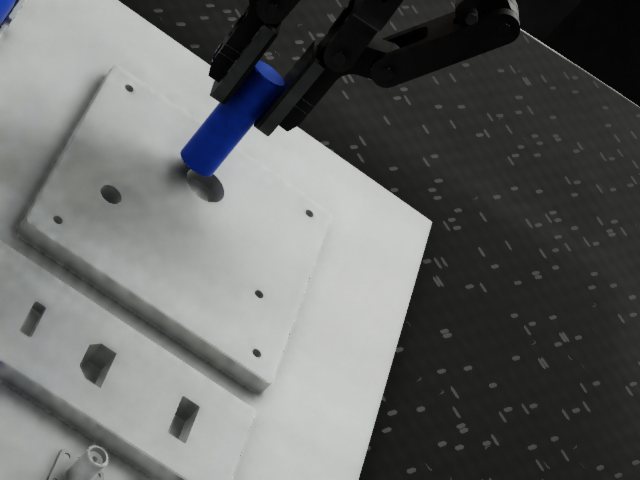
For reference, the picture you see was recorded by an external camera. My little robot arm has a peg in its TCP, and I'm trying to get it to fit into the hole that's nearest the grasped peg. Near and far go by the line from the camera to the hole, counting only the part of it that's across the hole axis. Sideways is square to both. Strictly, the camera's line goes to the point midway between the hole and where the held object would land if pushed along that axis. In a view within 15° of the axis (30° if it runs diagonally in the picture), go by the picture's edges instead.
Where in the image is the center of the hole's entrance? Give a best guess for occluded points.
[205, 184]

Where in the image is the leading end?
[195, 163]

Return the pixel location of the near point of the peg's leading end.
[190, 169]

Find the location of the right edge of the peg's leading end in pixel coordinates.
[211, 176]

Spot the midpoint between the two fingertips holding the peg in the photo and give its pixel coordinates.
[251, 94]

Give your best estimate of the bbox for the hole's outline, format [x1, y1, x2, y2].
[187, 167, 224, 201]

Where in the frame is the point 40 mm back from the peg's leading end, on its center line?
[255, 89]

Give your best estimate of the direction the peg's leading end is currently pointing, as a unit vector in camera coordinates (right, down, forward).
[-0.61, 0.71, 0.37]

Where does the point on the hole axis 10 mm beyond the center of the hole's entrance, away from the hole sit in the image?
[218, 169]

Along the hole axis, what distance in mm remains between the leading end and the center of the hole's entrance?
6 mm

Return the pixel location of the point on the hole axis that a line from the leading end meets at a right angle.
[212, 176]

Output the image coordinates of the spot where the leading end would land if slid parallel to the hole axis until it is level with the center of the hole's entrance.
[188, 172]

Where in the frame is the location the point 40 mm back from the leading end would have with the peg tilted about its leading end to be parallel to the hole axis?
[249, 101]

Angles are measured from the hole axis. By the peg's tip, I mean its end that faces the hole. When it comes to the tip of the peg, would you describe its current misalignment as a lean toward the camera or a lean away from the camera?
Toward

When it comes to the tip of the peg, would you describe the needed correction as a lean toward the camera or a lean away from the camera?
Away

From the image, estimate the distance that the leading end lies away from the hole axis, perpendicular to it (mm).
8 mm
